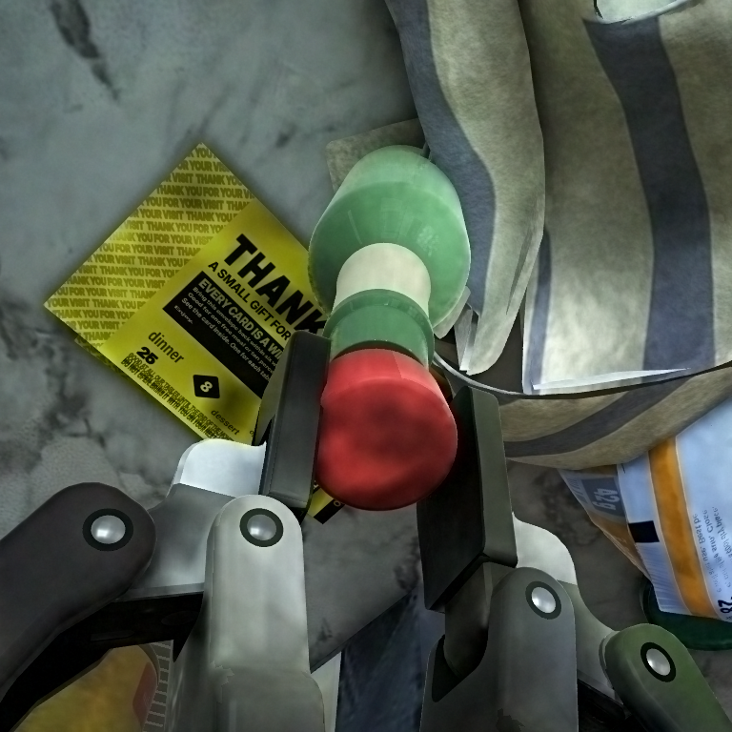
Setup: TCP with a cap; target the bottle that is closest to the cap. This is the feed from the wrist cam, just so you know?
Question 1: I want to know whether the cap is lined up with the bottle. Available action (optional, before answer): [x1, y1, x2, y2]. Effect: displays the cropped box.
[270, 280, 500, 510]
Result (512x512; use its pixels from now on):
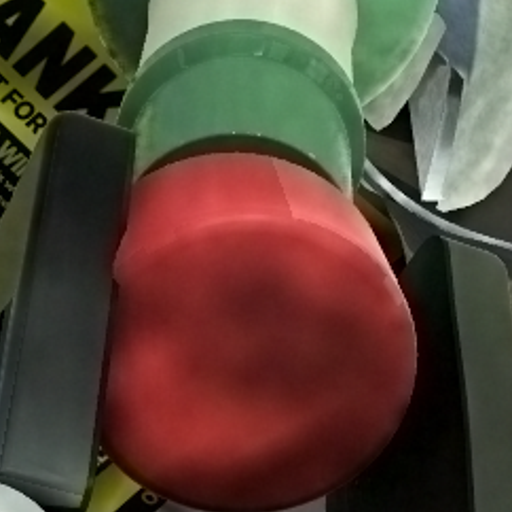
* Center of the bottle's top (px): (235, 241)
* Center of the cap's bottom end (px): (230, 299)
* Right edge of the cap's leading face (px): (388, 295)
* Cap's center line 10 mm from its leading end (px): (243, 356)
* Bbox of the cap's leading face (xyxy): [70, 151, 387, 437]
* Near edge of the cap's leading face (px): (232, 148)
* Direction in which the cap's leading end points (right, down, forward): [-0.09, -0.37, 0.92]
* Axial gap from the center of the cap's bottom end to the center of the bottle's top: 10.3 mm
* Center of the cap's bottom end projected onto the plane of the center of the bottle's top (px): (231, 239)
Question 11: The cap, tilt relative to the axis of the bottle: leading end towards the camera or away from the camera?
Away
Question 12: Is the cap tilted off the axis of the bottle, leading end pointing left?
Yes
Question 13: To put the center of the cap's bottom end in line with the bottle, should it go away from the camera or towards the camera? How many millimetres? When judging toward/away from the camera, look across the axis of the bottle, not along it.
Away, 0.3 mm
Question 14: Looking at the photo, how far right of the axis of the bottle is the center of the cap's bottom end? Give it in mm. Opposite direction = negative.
-0.3
